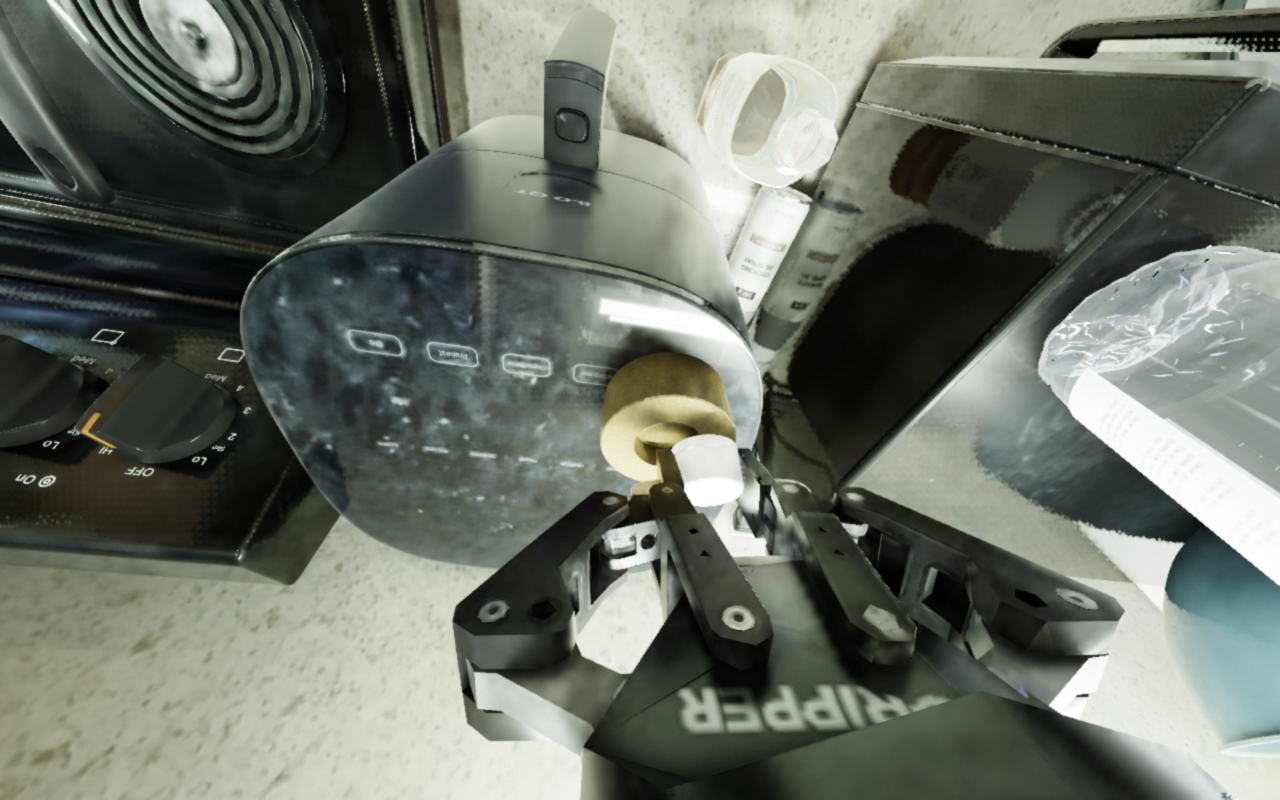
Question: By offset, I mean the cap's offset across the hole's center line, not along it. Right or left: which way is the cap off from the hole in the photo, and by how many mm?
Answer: Right, 15.2 mm
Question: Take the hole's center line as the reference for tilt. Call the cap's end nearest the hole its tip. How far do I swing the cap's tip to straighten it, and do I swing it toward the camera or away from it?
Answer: 10°, away from the camera
